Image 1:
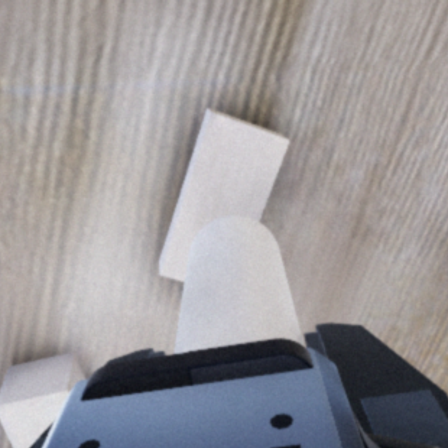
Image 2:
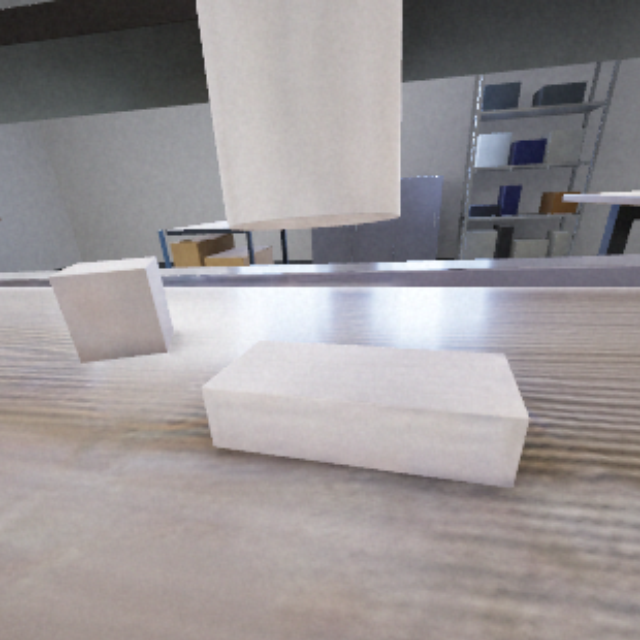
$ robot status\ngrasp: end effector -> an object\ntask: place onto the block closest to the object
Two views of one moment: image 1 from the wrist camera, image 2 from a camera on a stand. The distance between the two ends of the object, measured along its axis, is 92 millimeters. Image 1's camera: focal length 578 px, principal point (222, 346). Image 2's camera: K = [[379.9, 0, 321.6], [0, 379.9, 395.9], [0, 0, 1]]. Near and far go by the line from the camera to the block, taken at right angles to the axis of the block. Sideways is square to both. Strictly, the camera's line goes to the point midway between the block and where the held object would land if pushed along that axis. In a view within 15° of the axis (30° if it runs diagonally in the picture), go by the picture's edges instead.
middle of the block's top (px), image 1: (222, 210)
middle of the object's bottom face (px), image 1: (234, 260)
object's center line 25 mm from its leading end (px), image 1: (235, 291)
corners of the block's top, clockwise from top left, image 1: (210, 111), (290, 140), (231, 296), (158, 275)
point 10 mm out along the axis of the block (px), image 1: (225, 218)
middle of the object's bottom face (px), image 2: (313, 223)
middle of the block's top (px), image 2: (361, 369)
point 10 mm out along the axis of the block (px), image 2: (361, 323)
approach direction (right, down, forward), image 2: [0.04, 0.88, 0.46]
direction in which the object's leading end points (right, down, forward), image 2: [0.06, 0.93, 0.36]
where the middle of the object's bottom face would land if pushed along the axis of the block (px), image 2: (321, 373)
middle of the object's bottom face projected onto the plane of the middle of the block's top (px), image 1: (224, 234)
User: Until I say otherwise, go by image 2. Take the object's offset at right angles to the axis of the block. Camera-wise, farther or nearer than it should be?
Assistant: Nearer
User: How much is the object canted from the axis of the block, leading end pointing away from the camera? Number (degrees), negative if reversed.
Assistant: -6
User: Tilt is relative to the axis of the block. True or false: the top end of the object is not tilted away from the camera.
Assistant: False
